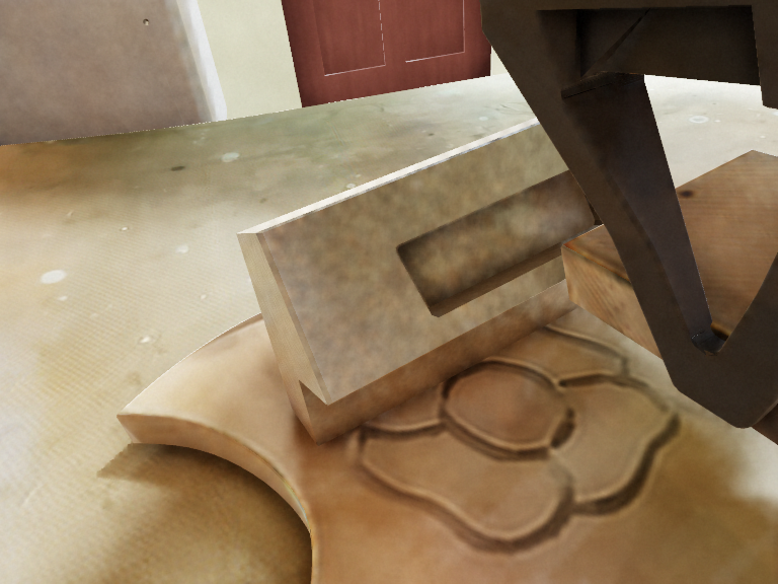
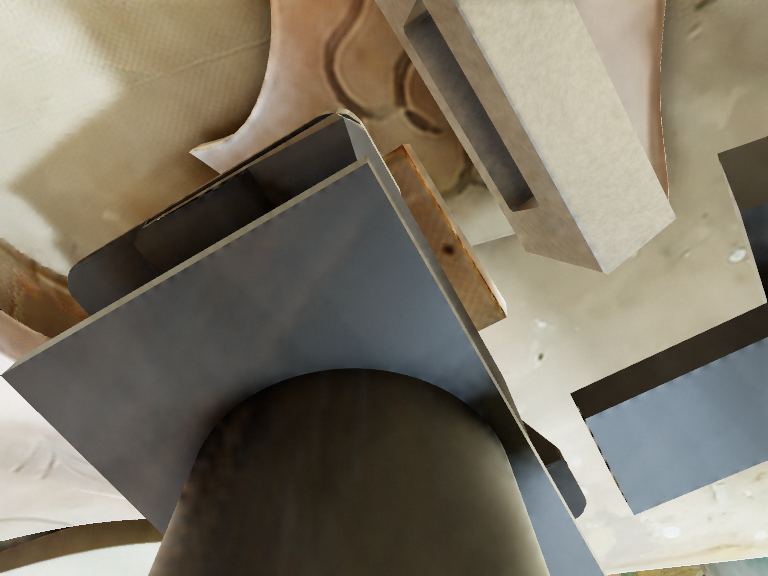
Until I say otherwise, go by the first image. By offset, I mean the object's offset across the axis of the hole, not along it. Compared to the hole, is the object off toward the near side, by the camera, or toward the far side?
Toward the far side, 28.5 mm.
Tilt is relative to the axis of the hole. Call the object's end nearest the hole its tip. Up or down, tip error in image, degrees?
Up 23°
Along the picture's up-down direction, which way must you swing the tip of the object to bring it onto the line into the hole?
Downward
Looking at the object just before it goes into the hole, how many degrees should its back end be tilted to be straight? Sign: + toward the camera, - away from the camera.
+7°
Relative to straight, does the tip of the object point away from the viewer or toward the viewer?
toward
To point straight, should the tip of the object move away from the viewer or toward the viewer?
away
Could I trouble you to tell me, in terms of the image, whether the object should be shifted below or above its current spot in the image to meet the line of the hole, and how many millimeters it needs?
Below, 2.2 mm
